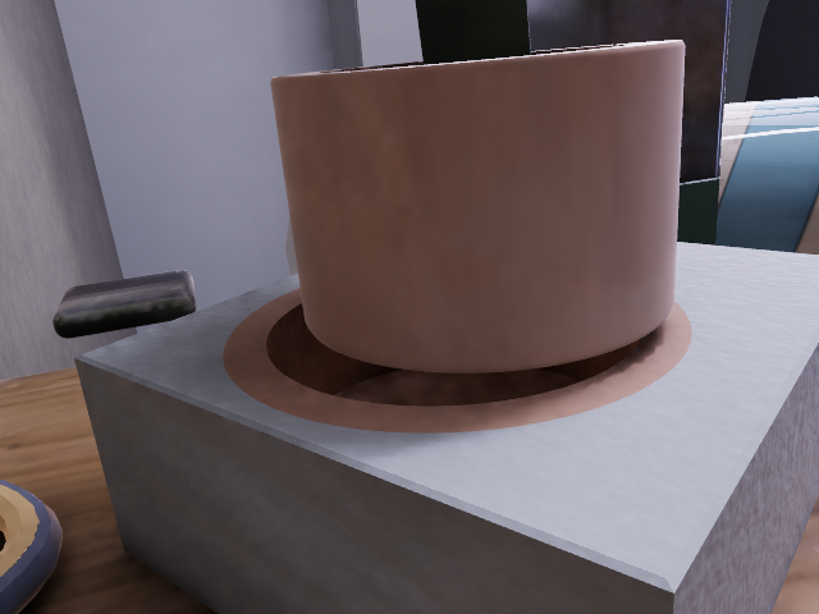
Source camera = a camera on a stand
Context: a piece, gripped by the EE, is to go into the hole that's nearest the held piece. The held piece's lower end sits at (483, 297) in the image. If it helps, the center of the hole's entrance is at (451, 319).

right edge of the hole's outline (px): (638, 309)
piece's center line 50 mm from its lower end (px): (471, 58)
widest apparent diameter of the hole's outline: 378 px
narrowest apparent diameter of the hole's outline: 138 px
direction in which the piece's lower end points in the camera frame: [0.09, 0.94, 0.33]
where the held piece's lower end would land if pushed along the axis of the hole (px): (484, 314)
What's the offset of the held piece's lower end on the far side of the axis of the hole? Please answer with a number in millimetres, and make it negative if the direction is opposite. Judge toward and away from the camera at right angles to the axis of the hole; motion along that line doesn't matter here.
1.7
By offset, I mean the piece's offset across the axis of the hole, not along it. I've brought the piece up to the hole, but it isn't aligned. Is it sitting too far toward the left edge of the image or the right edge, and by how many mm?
The right edge, 7.4 mm
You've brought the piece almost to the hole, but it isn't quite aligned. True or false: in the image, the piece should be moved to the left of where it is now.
True
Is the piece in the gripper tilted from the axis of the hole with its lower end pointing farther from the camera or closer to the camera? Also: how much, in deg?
0 deg
